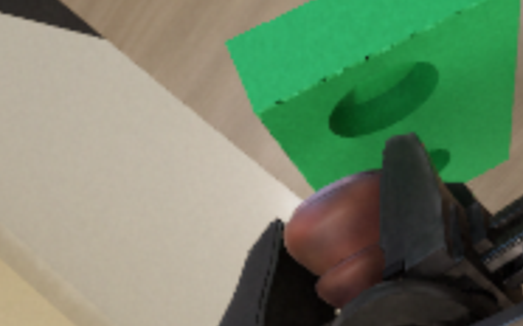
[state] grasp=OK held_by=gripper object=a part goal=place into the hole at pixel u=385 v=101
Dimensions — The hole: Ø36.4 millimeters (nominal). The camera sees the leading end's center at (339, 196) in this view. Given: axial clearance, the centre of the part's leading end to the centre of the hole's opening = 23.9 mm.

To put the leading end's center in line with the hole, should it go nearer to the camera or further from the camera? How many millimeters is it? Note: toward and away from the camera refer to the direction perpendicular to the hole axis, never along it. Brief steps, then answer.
Leading end at (339, 196), hole at (385, 101)
Gap along the axis ≈ 23.9 mm
Pushed straight in, it lands at (305, 121)
Its miss has a component of 19.0 px nearer to the camera
Scale that way ≈ 1.54 px/mm
Offset = 19.0 / 1.54 = 12.3 mm
So: further, 12.3 mm

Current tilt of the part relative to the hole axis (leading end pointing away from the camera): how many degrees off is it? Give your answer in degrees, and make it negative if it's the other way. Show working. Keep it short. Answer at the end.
If it were straight, the part would be seen about 70° from end-on
It's seen about 74° from end-on
Its tail end leans 74 - 70 = 4° further from the camera, so its leading end points nearer to the camera
So: -4

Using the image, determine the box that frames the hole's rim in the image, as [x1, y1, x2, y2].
[328, 61, 439, 137]

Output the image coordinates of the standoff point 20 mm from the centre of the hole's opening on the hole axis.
(416, 157)

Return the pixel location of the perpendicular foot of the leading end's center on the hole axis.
(422, 169)
